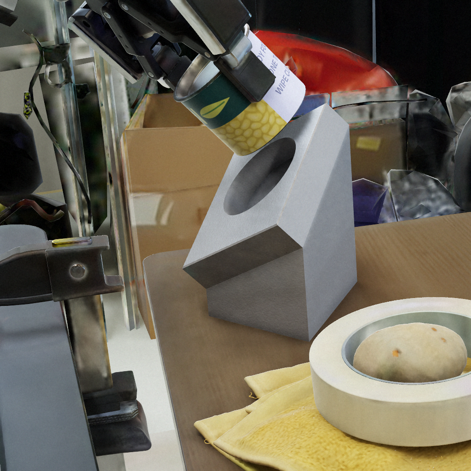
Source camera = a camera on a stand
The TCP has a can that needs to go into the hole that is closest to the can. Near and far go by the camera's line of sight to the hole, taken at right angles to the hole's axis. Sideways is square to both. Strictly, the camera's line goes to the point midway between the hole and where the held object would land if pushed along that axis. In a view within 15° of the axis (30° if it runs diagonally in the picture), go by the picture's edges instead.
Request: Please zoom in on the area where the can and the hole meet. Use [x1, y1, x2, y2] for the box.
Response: [110, 0, 370, 260]
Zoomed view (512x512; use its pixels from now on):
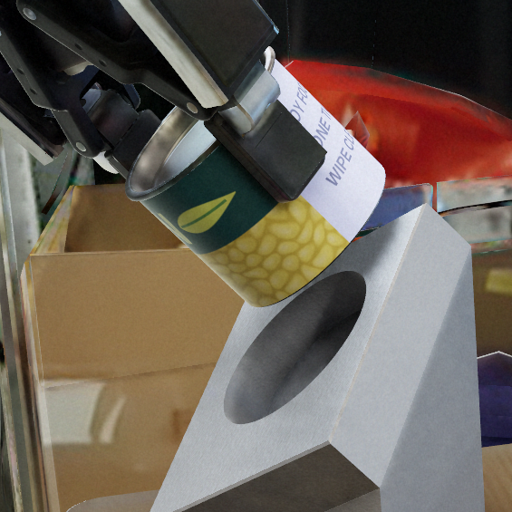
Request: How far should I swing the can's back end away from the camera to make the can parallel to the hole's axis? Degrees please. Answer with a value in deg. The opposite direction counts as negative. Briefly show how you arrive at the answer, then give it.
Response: Leading end at [315, 235]
50 mm back along its center line: [209, 133]
If it were straight, that would be at [208, 135]
The difference has a component of 0.8 px further from the camera
At about 0.9 px/mm, that's 0.8 / 0.9 = 0.9 mm
Its back end leans asin(0.9 / 50) = 1° that way, so its leading end points nearer to the camera
=> -1
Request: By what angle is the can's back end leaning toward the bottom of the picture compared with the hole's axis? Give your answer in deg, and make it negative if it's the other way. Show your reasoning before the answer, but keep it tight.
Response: Leading end at [315, 235]
50 mm back along its center line: [209, 133]
If it were straight, that would be at [208, 135]
The difference has a component of 2.3 px toward the top of the picture
At about 3.12 px/mm, that's 2.3 / 3.12 = 0.7 mm
Its back end leans asin(0.7 / 50) = 1° that way, so its leading end points toward the bottom of the picture
=> -1
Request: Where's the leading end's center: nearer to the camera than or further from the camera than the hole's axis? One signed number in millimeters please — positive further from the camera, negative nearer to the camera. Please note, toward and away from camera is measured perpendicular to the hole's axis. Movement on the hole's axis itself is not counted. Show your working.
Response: Leading end at [315, 235], hole at [293, 346]
Gap along the axis ≈ 13.0 mm
Pushed straight in, it lands at [342, 260]
Its miss has a component of 22.8 px further from the camera
Scale that way ≈ 1.1 px/mm
Offset = 22.8 / 1.1 = 20.7 mm
=> 20.7
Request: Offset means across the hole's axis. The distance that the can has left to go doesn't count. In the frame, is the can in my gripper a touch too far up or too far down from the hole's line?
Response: up
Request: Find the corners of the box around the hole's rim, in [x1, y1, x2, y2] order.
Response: [223, 271, 365, 423]
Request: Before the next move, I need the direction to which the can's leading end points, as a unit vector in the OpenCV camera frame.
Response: [0.69, 0.63, 0.37]
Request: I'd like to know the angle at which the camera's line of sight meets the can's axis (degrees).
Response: 71°
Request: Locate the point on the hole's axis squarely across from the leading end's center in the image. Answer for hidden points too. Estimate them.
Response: [266, 321]
